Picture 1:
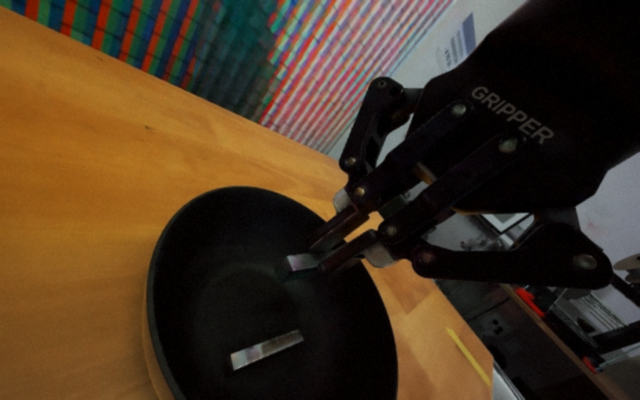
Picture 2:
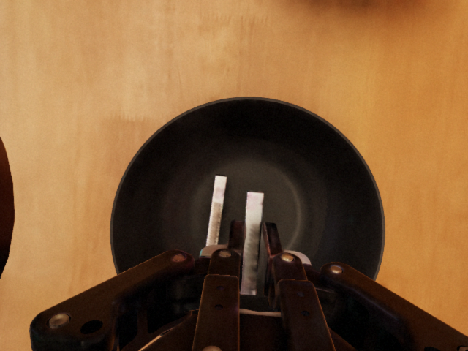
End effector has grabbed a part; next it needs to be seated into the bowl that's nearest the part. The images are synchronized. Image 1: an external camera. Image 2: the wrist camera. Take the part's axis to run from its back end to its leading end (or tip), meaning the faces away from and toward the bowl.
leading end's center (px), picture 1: (312, 268)
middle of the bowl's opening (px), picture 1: (304, 277)
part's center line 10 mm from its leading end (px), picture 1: (321, 260)
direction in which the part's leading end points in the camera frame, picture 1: [-0.60, 0.66, 0.46]
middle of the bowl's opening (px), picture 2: (248, 236)
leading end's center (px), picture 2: (251, 238)
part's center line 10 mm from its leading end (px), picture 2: (251, 242)
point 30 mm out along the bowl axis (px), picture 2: (252, 251)
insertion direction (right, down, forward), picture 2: [-0.02, -0.09, 1.00]
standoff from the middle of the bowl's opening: 11 mm
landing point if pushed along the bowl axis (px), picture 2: (249, 234)
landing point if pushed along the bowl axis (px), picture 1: (302, 277)
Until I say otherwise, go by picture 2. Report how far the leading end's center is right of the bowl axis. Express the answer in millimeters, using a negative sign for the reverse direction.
1
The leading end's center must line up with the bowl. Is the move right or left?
left
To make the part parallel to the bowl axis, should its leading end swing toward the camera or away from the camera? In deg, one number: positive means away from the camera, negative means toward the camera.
-4
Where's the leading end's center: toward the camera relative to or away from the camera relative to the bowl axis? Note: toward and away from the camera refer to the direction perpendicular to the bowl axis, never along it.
toward
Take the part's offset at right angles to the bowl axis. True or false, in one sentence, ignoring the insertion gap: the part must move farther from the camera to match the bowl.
True, it must move farther from the camera.
